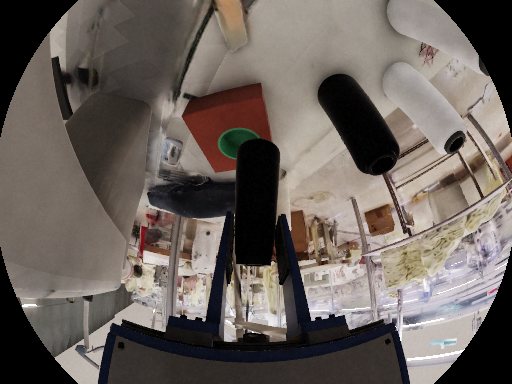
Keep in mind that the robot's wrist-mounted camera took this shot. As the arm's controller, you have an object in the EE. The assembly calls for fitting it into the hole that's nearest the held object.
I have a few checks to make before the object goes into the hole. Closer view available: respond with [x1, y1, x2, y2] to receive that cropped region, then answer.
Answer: [140, 100, 350, 310]
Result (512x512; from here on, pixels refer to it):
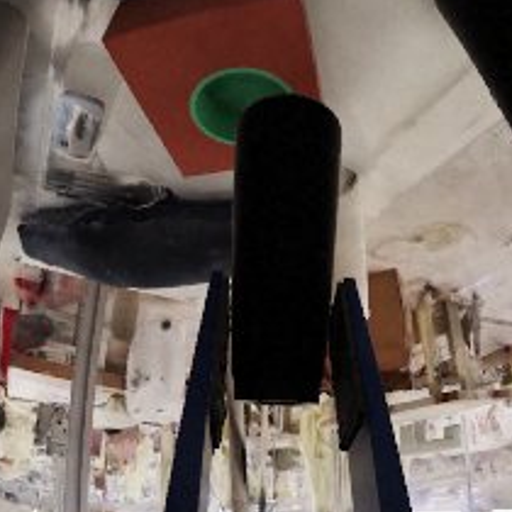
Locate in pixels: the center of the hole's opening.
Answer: (243, 110)
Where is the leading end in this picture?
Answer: (289, 125)
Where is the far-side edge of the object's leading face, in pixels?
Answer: (287, 154)
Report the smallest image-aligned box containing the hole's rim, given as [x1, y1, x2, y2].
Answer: [195, 72, 292, 142]
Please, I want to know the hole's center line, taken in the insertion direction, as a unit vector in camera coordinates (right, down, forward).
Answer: [-0.02, -0.85, 0.52]
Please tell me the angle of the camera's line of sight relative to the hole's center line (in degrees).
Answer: 44 deg
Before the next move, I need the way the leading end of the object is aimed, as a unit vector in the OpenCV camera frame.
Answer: [0.04, -0.89, 0.45]
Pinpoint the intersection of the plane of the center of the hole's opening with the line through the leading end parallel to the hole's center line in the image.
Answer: (287, 94)
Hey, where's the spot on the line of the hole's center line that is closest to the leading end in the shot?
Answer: (242, 141)
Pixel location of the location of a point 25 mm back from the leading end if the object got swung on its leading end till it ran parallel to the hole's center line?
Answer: (290, 170)
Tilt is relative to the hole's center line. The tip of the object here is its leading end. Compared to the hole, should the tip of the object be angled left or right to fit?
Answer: Left.
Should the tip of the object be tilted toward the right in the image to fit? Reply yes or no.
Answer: no
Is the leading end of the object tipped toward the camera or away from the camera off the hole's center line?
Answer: toward
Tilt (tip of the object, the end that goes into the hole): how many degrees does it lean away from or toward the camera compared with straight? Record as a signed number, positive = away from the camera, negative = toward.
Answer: -5°
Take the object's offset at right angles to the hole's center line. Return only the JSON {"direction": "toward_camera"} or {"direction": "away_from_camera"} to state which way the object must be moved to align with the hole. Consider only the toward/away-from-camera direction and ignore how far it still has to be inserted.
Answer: {"direction": "away_from_camera"}
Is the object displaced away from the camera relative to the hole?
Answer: No
